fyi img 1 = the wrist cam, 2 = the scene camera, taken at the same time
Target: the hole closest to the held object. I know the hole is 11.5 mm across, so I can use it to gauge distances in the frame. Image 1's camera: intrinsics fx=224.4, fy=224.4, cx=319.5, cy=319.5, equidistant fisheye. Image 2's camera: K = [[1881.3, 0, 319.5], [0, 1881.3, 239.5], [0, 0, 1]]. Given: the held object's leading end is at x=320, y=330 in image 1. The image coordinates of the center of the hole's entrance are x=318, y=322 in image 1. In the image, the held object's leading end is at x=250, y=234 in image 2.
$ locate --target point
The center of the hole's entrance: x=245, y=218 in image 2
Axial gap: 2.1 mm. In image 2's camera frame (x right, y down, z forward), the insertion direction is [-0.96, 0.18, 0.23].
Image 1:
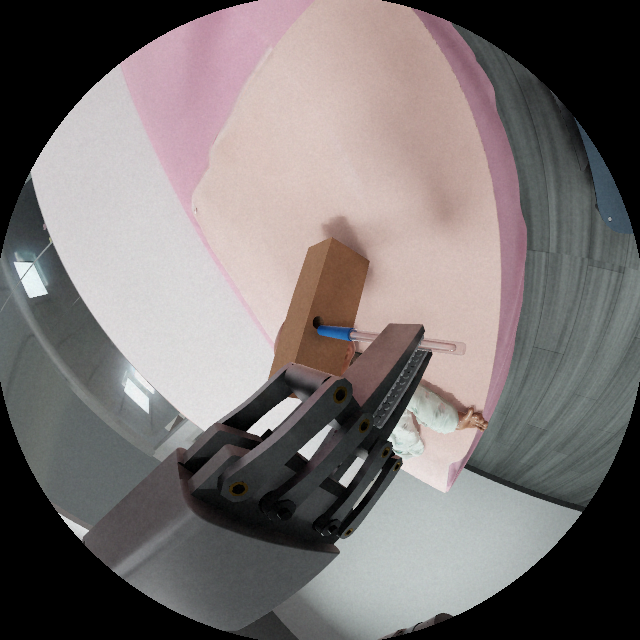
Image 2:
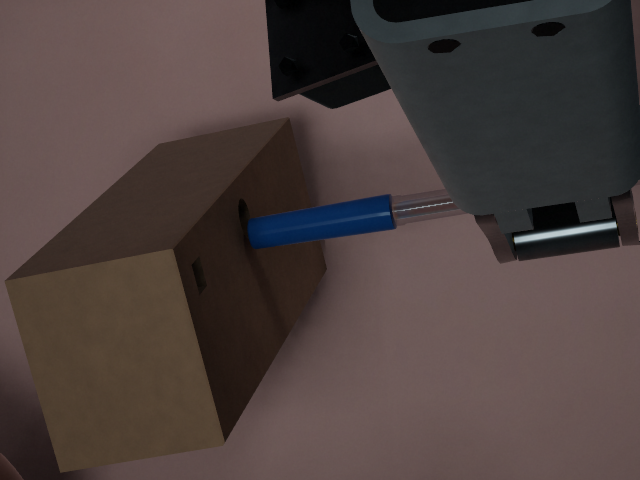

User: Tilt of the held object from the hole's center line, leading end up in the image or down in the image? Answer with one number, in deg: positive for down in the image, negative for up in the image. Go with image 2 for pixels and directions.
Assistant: -2
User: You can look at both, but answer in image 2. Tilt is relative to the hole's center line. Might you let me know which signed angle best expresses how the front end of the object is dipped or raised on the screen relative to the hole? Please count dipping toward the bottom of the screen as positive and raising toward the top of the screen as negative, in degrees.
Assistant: -2°
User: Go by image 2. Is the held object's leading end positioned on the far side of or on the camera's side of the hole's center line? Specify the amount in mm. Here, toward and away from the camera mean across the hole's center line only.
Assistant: 5 mm to the camera's side
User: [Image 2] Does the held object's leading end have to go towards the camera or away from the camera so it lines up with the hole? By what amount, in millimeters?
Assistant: 5 mm away
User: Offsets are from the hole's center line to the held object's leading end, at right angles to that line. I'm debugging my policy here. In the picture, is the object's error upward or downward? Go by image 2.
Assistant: Downward
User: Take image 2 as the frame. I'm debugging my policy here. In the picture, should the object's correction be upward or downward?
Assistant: Upward
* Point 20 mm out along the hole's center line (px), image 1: x=331, y=323
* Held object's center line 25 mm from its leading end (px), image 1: x=338, y=332
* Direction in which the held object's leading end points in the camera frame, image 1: [-0.56, -0.04, 0.83]
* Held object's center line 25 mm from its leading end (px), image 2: x=337, y=220
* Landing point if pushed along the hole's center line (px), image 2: x=243, y=235
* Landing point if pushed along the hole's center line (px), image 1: x=319, y=329
